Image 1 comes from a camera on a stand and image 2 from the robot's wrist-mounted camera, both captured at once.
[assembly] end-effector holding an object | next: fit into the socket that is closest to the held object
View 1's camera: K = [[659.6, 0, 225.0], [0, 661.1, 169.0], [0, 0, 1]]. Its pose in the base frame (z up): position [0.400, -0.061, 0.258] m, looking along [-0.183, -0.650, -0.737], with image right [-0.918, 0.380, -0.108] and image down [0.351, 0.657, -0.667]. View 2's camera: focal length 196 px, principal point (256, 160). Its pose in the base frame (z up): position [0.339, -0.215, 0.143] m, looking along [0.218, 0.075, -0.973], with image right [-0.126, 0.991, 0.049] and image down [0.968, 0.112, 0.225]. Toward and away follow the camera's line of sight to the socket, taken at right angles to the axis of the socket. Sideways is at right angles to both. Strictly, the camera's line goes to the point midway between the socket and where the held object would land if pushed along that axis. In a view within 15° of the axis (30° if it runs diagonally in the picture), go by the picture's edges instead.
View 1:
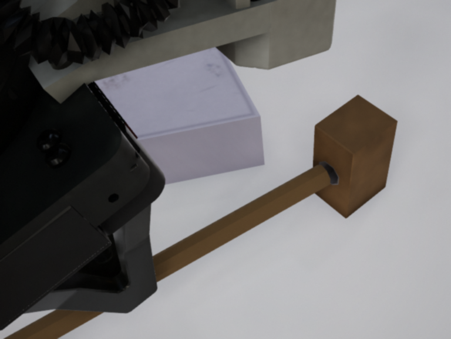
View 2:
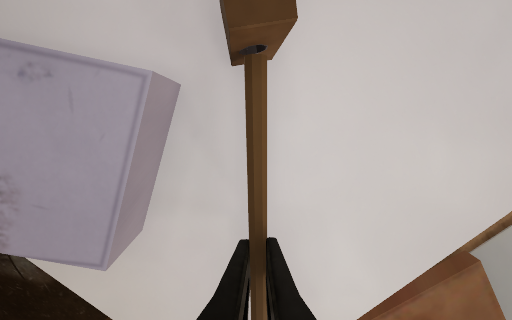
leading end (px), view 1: (323, 174)
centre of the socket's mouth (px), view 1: (328, 173)
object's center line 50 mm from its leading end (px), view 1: (215, 235)
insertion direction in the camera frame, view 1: [0.76, -0.53, 0.37]
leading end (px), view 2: (255, 56)
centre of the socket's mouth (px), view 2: (253, 50)
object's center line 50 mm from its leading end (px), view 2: (257, 181)
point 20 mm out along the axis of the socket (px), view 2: (262, 103)
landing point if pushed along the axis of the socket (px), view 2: (254, 48)
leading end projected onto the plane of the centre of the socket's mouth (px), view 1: (328, 170)
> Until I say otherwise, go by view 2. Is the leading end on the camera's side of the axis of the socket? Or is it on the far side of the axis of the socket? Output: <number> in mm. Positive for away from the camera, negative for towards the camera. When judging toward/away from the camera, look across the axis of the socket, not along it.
-2
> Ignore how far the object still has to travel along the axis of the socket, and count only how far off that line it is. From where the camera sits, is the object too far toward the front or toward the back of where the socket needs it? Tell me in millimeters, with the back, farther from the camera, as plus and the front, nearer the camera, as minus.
-2 mm
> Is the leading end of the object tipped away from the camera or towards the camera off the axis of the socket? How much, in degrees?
0°
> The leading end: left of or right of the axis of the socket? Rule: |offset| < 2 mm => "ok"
ok
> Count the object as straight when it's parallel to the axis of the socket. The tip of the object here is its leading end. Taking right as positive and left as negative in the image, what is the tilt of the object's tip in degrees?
9°
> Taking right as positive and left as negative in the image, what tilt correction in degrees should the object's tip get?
-9°
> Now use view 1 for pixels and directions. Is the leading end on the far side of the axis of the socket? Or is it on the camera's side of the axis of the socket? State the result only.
camera's side
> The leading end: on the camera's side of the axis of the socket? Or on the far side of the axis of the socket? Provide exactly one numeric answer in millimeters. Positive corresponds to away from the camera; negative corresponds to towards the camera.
-1
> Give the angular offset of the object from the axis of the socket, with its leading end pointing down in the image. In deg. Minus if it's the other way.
7
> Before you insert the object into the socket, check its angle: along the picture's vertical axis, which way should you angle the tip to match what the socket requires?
Up
